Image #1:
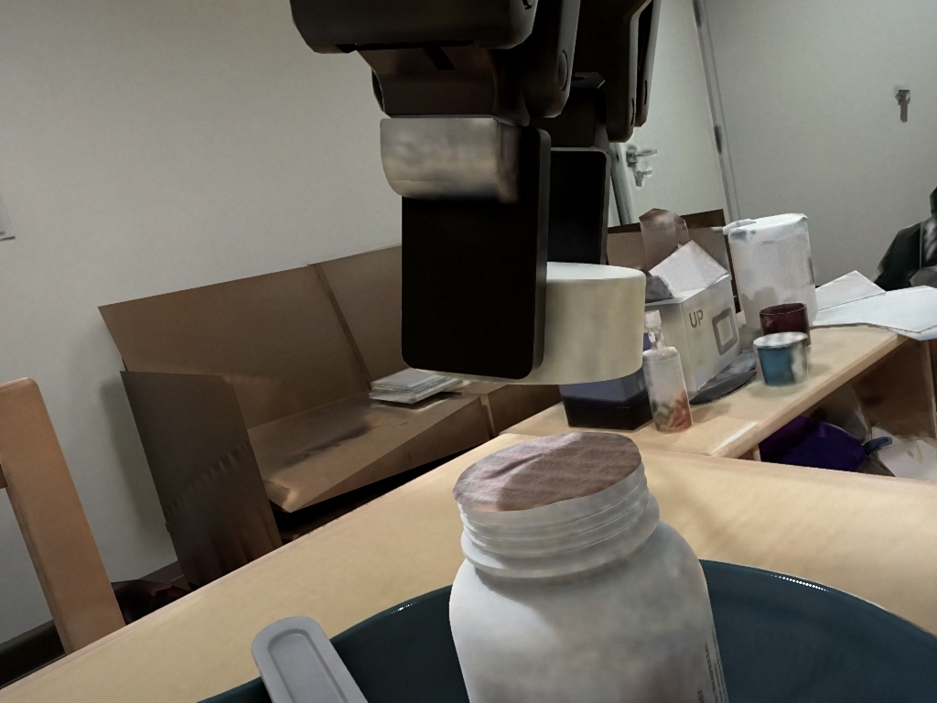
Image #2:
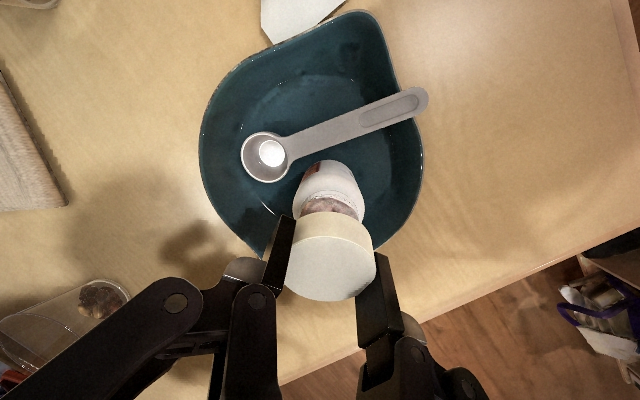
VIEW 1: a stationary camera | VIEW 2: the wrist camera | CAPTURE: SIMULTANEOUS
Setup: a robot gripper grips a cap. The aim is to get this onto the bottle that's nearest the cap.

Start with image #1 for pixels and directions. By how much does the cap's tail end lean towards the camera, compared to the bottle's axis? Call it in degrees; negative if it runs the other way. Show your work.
Leading end at (520, 359)
10 mm back along its center line: (522, 305)
If it were straight, that would be at (509, 307)
The difference has a component of 0.1 px further from the camera
At about 0.79 px/mm, that's 0.1 / 0.79 = 0.1 mm
Its tail end leans asin(0.1 / 10) = 1° that way, so its leading end points nearer to the camera
=> -1
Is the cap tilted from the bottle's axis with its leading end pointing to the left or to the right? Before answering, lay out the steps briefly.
Leading end at (520, 359)
10 mm back along its center line: (522, 305)
If it were straight, that would be at (509, 307)
The difference has a component of 13.1 px to the right
At about 5.46 px/mm, that's 13.1 / 5.46 = 2.4 mm
Its tail end leans asin(2.4 / 10) = 14° that way, so its leading end points to the left
=> Left
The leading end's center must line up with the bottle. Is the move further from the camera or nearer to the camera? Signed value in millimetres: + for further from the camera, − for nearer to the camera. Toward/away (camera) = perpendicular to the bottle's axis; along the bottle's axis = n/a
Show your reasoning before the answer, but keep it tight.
Image #1: leading end at (520, 359), bottle at (547, 466)
Image #2: leading end at (327, 246), bottle at (327, 227)
Let g be the gap along the axis, d the offset away from image #1's camera, and s the offset to the right in image #1
s ≈ -0.4 mm
In image #1 it looks 20.2 mm out along the axis: 0.94 g + 0.34 d = 20.2
In image #2 it looks -0.1 mm across the axis (right is positive): 0.99 d - 0.14 s = -0.1
Solving: g = 21.5 mm, d = -0.2 mm
=> 0.2
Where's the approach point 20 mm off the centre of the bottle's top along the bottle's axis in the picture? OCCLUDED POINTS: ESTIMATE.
(524, 366)
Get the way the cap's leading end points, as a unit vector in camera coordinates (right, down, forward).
[-0.02, 0.98, 0.18]
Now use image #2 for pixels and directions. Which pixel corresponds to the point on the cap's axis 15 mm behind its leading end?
(326, 270)
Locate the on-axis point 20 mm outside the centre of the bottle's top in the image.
(327, 245)
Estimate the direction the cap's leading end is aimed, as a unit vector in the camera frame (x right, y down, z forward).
[0.05, -0.56, 0.83]
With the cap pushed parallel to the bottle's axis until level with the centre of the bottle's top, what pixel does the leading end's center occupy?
(327, 226)
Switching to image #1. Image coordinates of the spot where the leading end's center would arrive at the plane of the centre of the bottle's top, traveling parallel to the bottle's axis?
(545, 467)
